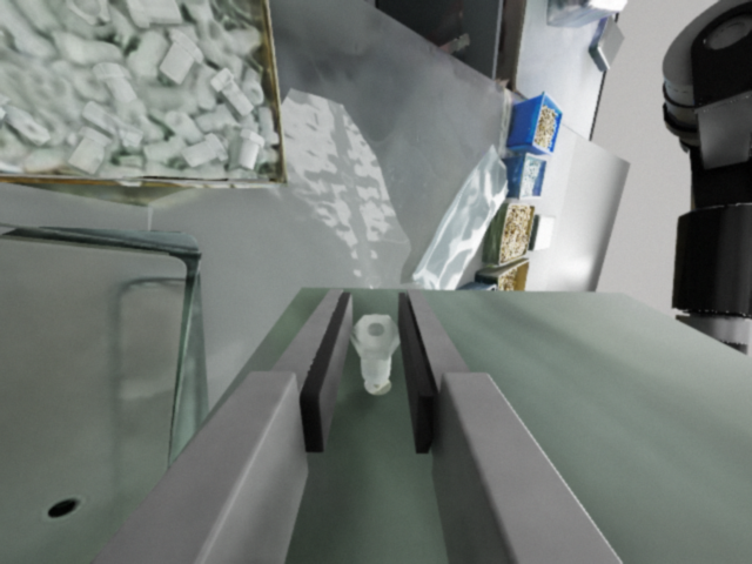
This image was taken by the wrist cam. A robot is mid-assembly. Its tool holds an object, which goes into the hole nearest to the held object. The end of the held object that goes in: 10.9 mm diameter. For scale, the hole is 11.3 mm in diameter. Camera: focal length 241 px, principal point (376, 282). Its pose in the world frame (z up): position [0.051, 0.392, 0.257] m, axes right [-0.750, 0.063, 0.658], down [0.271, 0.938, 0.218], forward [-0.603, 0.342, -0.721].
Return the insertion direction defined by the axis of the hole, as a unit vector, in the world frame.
[0.00, 1.00, -0.10]

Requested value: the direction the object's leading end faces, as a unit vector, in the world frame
[-0.16, 0.95, -0.28]

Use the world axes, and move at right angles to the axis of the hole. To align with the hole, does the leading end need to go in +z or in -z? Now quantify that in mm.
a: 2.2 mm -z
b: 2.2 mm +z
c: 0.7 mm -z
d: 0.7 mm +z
a

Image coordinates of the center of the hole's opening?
(377, 383)

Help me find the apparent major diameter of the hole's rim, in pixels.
27 px

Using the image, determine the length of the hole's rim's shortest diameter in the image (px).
21 px

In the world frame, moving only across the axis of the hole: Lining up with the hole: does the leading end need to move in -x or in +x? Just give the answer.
-x

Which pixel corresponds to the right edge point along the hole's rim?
(391, 383)

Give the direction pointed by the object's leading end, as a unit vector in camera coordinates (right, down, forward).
[0.00, 0.78, 0.62]

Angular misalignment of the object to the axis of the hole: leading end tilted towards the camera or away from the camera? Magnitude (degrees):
away, 14°

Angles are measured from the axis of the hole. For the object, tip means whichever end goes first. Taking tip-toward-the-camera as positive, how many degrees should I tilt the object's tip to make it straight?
14 degrees

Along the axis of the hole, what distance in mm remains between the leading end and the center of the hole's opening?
10.2 mm

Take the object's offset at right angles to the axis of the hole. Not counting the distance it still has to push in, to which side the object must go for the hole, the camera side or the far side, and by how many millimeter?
To the far side, 3.7 mm.

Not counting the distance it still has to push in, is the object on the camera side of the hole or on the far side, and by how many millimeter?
On the camera side, 3.7 mm.

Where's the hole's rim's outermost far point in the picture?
(377, 373)

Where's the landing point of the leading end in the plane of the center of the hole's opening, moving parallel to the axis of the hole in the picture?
(375, 391)

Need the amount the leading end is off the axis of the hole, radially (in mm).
3.8 mm
